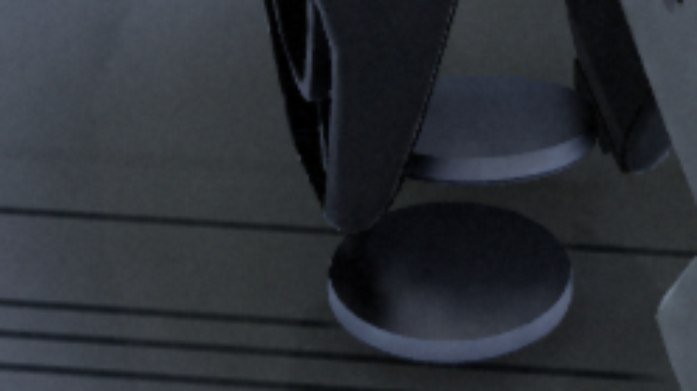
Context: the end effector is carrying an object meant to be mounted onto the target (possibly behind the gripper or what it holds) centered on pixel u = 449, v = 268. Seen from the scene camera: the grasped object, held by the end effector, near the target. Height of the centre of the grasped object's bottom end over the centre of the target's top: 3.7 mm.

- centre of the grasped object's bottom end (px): (477, 150)
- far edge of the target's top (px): (448, 198)
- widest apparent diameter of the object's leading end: 237 px
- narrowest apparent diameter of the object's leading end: 85 px
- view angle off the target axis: 54°
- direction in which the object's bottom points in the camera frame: [0.05, 0.93, 0.37]
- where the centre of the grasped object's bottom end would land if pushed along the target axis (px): (478, 186)
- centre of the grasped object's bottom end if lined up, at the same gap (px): (448, 230)

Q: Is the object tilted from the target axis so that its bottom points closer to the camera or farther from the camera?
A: closer

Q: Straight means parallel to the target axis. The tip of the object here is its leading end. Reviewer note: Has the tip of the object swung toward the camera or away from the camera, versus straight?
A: The tip has swung 13° toward the camera.

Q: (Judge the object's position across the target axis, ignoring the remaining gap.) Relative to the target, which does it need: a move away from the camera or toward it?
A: toward
